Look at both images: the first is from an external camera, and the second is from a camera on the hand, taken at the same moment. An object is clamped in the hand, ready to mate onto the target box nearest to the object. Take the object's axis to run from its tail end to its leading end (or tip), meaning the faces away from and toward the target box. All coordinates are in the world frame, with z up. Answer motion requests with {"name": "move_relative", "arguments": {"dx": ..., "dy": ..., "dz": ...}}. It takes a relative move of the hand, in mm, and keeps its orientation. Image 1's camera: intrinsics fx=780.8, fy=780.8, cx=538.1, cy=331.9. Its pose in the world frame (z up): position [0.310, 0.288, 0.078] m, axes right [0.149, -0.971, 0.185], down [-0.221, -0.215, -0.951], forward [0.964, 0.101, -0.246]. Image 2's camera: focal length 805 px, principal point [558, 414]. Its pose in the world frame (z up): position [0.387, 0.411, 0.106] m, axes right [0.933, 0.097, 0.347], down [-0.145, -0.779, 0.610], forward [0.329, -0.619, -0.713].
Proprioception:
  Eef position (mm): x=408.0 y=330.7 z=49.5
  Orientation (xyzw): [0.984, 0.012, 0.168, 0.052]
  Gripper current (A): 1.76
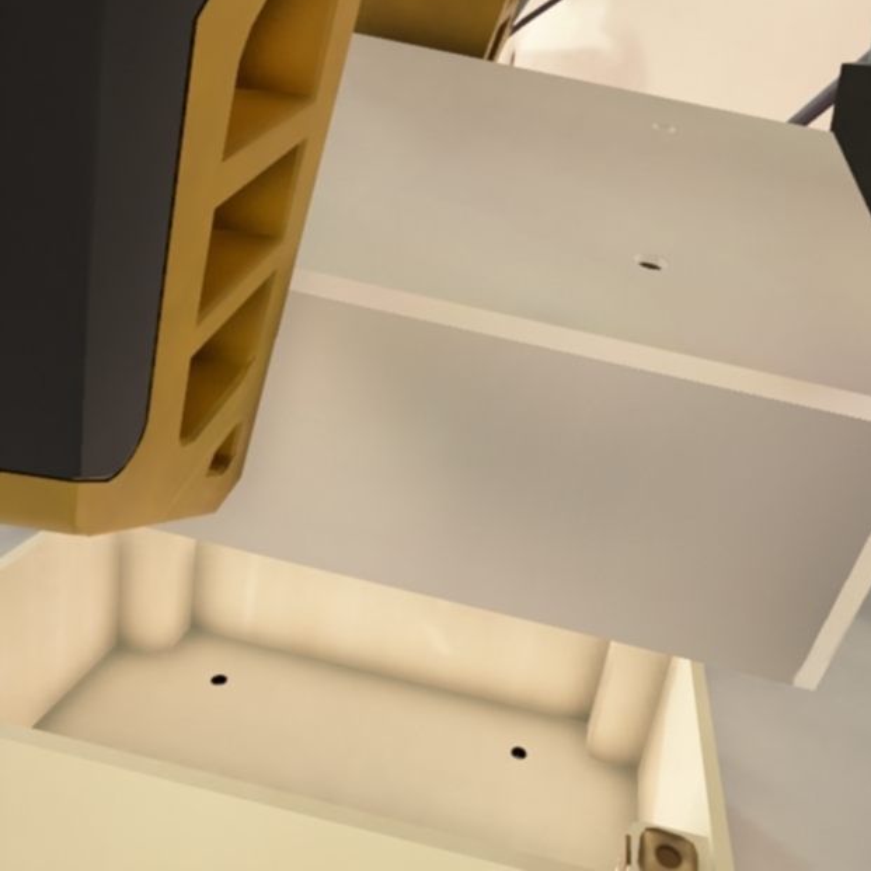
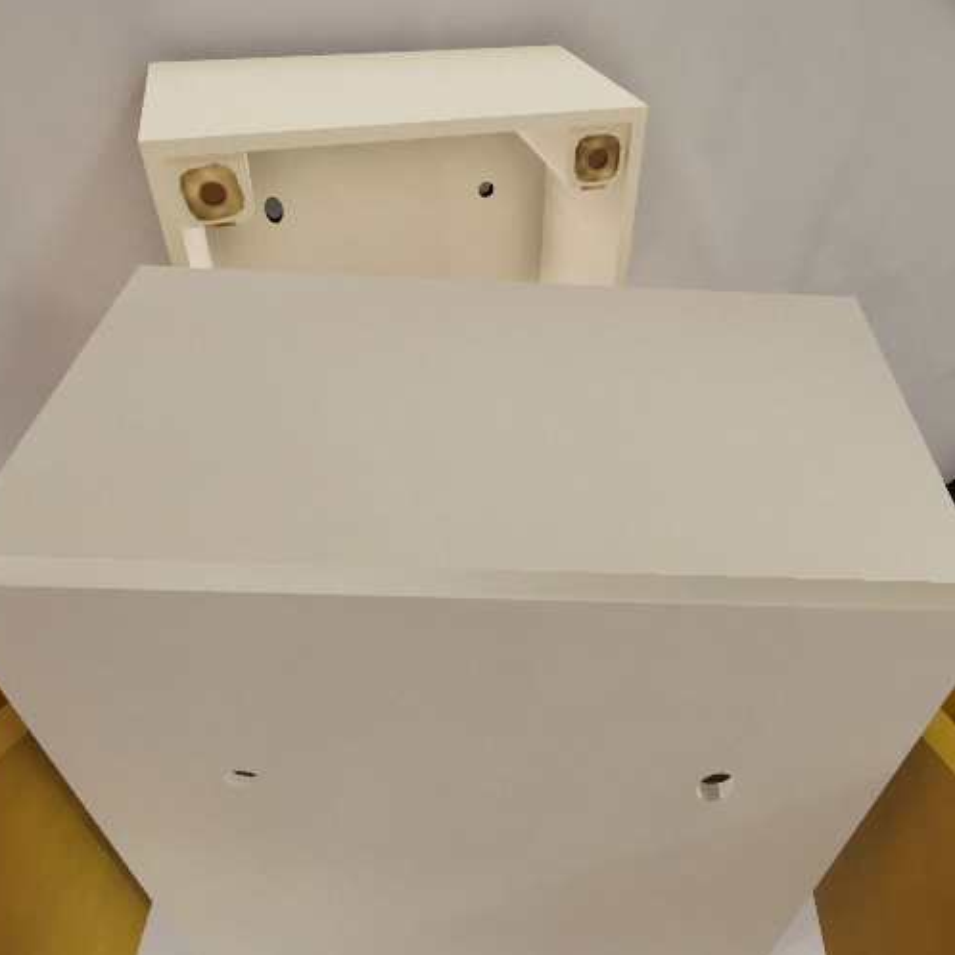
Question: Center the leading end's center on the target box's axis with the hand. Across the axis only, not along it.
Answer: {"name": "move_relative", "arguments": {"dx": 0.9, "dy": 0.2, "dz": 0.0}}
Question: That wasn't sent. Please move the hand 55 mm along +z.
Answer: {"name": "move_relative", "arguments": {"dx": 0.0, "dy": 0.0, "dz": 55.0}}
